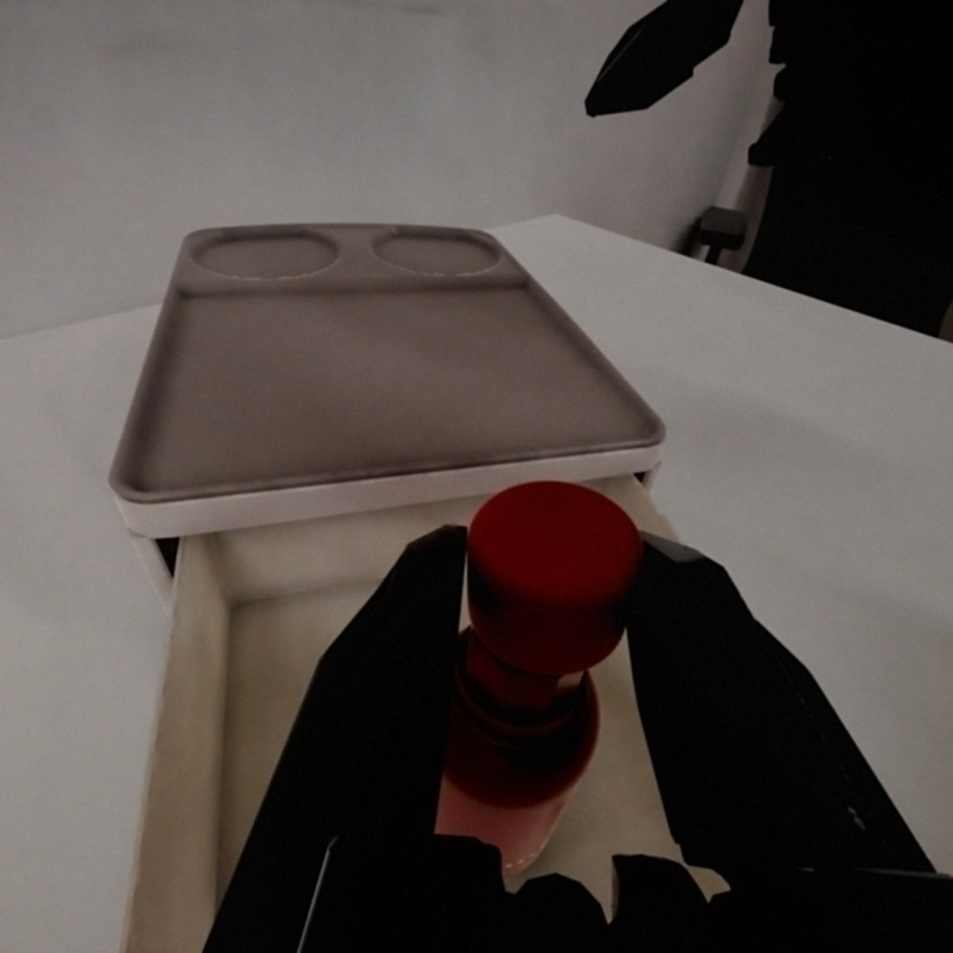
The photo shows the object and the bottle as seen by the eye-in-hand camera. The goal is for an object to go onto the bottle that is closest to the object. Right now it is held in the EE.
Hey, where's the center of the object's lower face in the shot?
(545, 604)
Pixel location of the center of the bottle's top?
(533, 619)
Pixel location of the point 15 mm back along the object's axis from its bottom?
(553, 552)
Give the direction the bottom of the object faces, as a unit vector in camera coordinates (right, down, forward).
[0.00, 0.77, 0.64]
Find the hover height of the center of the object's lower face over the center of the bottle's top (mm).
3 mm
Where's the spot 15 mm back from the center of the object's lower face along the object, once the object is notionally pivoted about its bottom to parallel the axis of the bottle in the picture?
(560, 553)
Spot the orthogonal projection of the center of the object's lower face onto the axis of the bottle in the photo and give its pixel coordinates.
(535, 609)
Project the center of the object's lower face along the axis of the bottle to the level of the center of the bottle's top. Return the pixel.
(542, 614)
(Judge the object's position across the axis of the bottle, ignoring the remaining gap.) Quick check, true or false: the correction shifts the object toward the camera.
True
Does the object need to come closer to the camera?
Yes.
